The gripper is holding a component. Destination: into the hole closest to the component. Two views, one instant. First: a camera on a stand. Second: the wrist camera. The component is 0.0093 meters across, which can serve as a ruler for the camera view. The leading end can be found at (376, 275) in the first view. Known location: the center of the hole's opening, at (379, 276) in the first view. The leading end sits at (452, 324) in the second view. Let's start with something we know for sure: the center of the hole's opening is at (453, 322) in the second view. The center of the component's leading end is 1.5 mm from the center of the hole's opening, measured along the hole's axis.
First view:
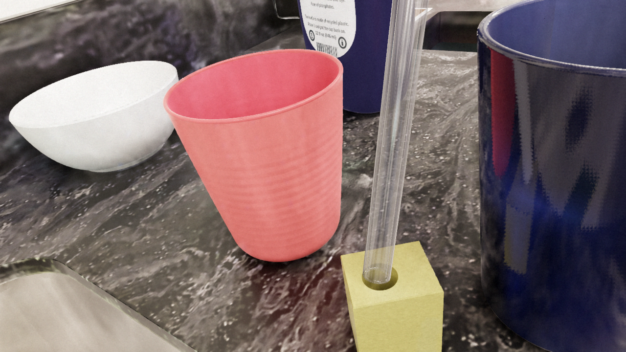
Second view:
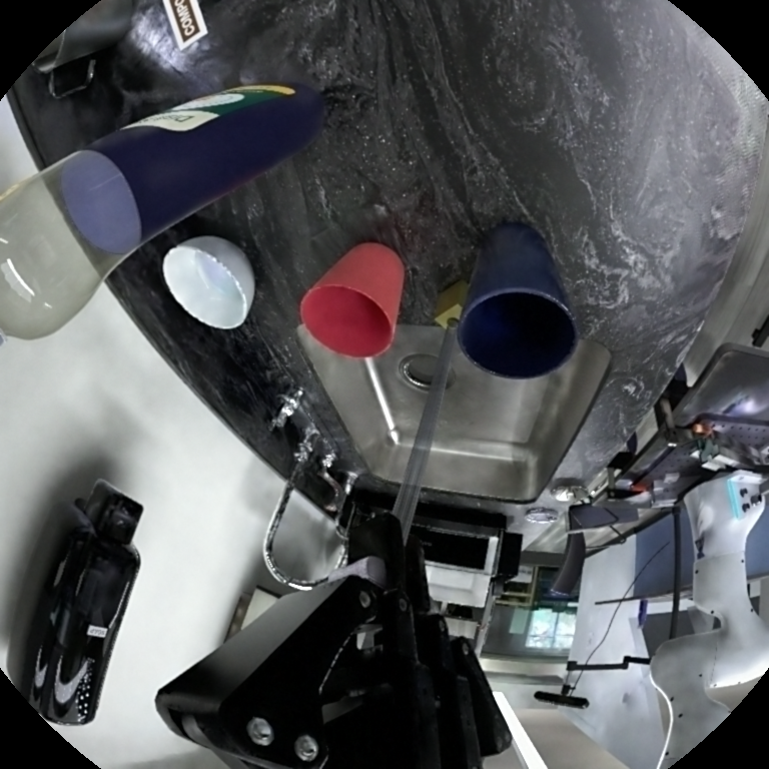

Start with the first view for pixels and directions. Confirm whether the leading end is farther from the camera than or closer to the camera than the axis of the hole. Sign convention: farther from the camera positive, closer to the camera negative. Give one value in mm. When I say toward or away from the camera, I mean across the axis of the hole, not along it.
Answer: -1
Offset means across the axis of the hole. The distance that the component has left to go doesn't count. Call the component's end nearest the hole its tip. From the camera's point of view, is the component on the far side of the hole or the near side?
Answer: The near side
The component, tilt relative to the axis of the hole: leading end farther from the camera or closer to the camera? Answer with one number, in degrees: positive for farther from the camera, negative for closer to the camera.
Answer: -13.2
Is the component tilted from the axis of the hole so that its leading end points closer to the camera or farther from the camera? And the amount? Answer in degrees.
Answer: 13.2 degrees closer
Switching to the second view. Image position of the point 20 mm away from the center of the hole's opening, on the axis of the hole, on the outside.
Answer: (450, 338)
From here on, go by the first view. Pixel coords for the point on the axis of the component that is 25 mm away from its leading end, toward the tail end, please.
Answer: (384, 208)
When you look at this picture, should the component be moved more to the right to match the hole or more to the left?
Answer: right
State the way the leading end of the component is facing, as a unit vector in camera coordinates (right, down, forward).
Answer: [-0.05, 0.93, 0.36]
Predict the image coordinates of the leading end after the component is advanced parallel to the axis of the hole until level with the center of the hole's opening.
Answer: (376, 278)
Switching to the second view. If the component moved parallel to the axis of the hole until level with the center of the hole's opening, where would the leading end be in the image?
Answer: (452, 323)
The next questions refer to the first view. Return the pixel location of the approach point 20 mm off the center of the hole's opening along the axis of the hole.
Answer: (376, 232)
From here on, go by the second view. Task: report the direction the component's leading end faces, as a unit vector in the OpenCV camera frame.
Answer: [0.27, -0.58, 0.77]
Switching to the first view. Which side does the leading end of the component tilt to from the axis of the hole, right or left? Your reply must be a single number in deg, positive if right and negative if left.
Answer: -10.2
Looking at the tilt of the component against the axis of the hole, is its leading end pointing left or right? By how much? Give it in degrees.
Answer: 10.2 degrees left
